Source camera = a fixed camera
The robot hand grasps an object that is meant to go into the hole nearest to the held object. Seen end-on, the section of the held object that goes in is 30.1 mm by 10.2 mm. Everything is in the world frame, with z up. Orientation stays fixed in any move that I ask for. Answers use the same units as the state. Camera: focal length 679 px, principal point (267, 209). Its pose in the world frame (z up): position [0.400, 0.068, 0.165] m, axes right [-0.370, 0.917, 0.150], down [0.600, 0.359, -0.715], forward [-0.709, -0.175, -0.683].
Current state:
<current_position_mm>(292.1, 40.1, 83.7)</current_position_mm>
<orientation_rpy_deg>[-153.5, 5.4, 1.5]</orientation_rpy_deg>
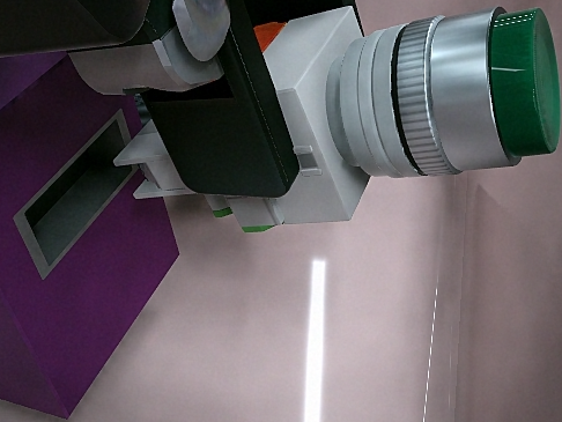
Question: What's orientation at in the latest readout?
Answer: [-153.5, 5.4, 1.5]
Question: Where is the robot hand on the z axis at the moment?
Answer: 83.7
